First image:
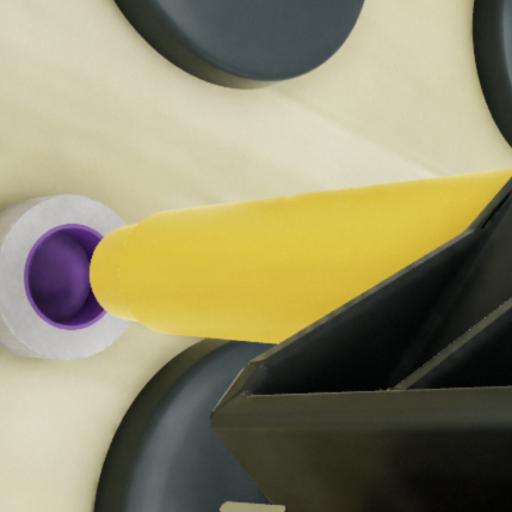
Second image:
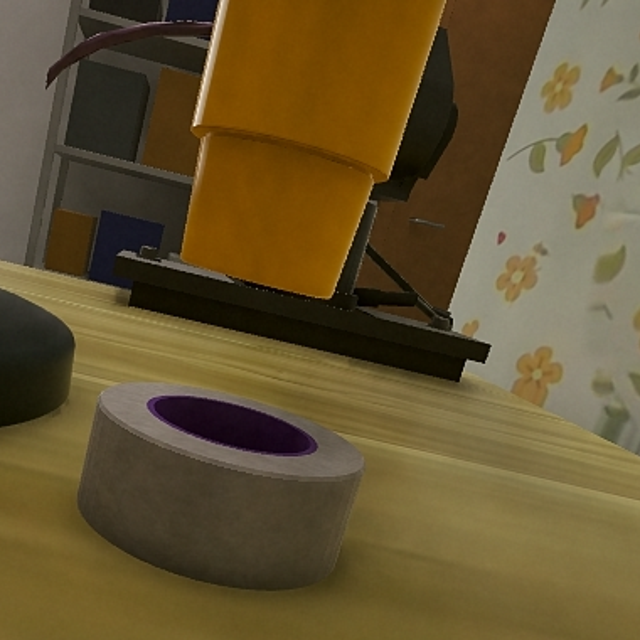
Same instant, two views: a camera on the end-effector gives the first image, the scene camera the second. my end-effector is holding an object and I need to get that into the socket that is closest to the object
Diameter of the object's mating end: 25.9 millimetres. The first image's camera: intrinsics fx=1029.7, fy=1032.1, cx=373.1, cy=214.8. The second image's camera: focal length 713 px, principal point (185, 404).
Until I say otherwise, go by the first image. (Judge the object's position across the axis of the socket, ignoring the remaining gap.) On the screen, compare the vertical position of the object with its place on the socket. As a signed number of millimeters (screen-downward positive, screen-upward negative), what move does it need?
+0.6 mm
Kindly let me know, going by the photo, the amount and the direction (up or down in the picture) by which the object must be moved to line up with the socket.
Down, 0.6 mm
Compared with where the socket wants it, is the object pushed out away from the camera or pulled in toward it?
Pushed out
